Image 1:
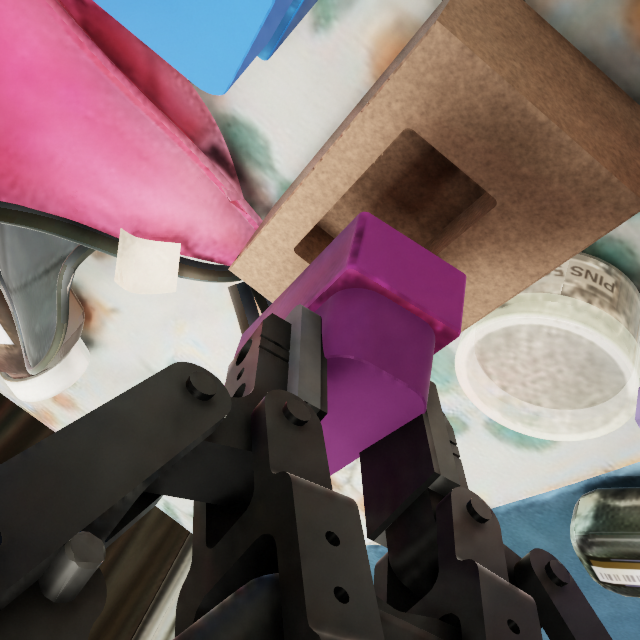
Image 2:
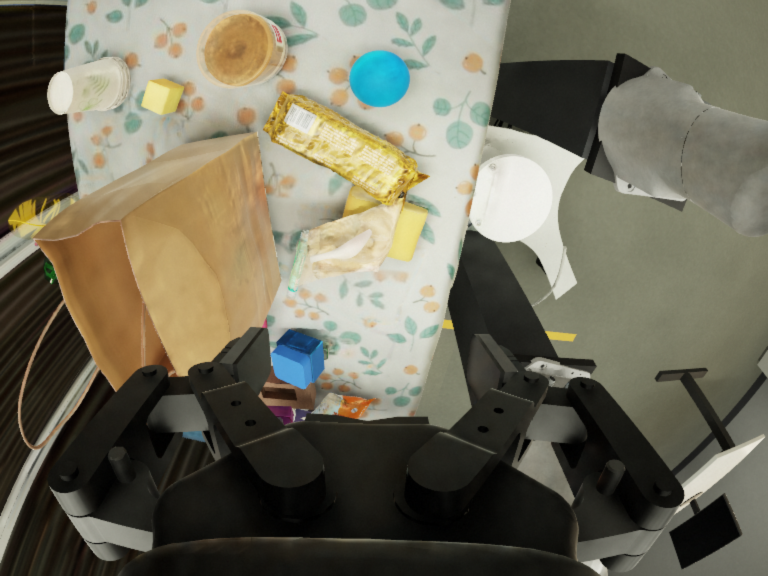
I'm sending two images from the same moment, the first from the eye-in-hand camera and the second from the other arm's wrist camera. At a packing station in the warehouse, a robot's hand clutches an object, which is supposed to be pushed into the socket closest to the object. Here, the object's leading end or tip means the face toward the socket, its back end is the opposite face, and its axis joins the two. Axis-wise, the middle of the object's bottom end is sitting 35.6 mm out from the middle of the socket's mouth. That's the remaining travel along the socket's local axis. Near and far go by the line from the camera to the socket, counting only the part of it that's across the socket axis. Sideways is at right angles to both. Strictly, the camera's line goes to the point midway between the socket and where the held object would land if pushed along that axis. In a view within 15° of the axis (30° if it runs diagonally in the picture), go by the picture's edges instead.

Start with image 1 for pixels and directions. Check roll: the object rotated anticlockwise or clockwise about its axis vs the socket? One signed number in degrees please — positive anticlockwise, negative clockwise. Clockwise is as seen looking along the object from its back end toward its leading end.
0
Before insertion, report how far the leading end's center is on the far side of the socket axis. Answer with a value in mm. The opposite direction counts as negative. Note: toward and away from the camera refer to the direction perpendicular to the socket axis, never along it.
-0.2
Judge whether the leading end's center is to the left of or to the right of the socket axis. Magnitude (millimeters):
Right, 0.3 mm
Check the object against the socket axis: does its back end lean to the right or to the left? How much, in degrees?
Right, 11°
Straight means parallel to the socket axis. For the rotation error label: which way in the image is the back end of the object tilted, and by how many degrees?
Right, 11°
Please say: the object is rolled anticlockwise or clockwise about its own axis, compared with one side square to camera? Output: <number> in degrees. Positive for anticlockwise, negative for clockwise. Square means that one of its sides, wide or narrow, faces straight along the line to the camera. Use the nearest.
-25
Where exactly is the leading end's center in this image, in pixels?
[344, 309]
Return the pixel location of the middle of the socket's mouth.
[386, 228]
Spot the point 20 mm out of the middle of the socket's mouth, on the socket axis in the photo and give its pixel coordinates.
[363, 271]
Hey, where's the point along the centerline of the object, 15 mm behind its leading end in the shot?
[334, 352]
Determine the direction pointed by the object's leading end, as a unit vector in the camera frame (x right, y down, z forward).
[0.20, -0.73, 0.65]
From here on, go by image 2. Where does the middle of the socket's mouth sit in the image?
[278, 393]
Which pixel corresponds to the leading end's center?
[274, 409]
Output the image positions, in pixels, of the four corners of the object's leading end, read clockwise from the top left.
[254, 404], [291, 406], [294, 414], [258, 413]
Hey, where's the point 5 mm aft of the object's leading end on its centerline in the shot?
[274, 412]
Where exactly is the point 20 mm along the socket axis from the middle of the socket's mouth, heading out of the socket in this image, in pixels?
[276, 402]
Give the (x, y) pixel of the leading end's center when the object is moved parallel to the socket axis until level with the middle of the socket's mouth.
[278, 393]
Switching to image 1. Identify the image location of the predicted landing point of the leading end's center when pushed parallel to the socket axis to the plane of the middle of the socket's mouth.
[387, 229]
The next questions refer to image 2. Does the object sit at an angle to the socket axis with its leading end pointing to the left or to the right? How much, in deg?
Left, 7°
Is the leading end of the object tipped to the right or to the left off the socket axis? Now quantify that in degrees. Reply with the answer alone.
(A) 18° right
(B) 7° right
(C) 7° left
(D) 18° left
C
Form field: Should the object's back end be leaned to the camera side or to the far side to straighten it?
The back end should be leaned 8° to the camera side.
